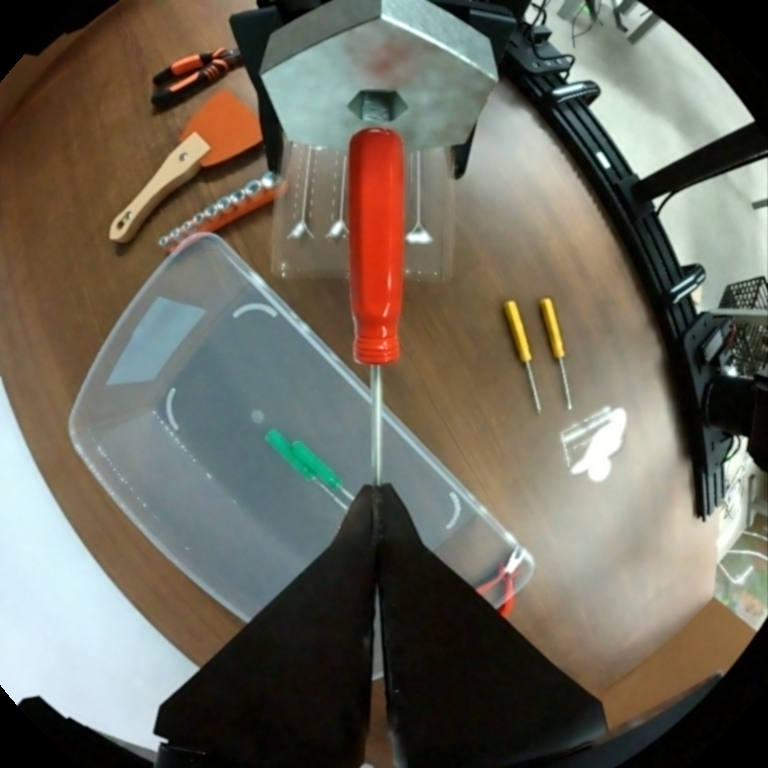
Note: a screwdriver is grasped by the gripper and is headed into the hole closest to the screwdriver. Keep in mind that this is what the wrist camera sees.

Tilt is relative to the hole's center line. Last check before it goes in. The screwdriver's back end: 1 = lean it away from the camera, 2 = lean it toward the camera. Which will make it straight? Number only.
2

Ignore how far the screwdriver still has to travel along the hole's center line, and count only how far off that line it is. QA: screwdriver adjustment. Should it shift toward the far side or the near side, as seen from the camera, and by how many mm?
Far side, 2.8 mm

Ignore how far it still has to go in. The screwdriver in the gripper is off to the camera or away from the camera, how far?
To the camera, 2.8 mm.

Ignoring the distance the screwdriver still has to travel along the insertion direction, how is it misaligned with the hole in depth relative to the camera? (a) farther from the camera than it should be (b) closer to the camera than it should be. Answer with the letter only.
b
